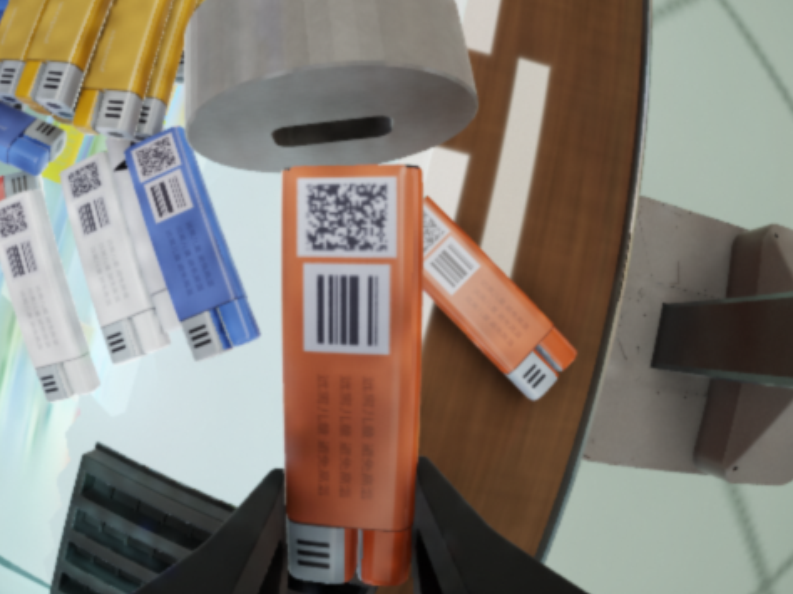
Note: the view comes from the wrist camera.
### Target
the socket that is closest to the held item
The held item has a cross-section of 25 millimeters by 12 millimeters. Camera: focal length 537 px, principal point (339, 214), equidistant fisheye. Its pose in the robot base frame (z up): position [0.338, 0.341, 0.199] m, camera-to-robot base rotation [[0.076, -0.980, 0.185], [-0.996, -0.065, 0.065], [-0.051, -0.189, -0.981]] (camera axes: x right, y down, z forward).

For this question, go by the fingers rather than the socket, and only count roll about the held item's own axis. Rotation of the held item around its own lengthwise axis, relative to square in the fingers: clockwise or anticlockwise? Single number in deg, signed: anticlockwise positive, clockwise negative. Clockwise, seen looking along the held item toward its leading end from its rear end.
9.6
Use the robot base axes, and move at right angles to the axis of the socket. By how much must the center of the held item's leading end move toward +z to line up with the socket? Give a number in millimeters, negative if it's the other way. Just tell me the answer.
-17.5
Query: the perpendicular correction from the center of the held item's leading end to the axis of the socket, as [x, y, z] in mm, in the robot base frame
[-0.6, 3.1, -17.5]
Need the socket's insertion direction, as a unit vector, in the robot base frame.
[0.98, 0.18, 0.00]
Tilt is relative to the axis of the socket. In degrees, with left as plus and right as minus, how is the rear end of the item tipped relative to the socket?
+6.5°
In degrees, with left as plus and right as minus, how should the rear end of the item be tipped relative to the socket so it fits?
-6.5°
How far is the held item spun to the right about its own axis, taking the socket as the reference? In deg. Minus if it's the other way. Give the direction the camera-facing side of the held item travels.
-9.3
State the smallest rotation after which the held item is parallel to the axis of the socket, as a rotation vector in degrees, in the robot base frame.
[-2, 9, 7]
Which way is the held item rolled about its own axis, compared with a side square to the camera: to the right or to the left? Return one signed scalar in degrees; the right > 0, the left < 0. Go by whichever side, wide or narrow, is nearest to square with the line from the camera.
-9.7
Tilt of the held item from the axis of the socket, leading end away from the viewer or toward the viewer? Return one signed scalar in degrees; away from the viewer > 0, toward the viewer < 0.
-9.6
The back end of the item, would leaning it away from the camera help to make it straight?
No
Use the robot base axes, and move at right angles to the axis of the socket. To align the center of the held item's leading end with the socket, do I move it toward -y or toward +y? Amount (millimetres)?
3.1 mm +y
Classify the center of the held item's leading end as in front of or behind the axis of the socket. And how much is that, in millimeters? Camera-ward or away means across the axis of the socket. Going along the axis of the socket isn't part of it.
17.5 mm in front
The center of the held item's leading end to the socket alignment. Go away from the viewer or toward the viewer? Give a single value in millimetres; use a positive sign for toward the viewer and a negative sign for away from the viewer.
-17.5
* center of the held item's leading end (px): (352, 168)
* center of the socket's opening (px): (333, 132)
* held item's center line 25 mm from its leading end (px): (352, 307)
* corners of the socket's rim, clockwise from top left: (268, 129), (394, 114), (391, 135), (278, 148)
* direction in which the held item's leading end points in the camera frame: [0.00, -1.00, 0.03]
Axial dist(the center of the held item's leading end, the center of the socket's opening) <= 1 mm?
no
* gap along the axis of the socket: 13.7 mm
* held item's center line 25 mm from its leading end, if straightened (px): (368, 308)
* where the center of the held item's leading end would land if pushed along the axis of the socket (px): (344, 98)
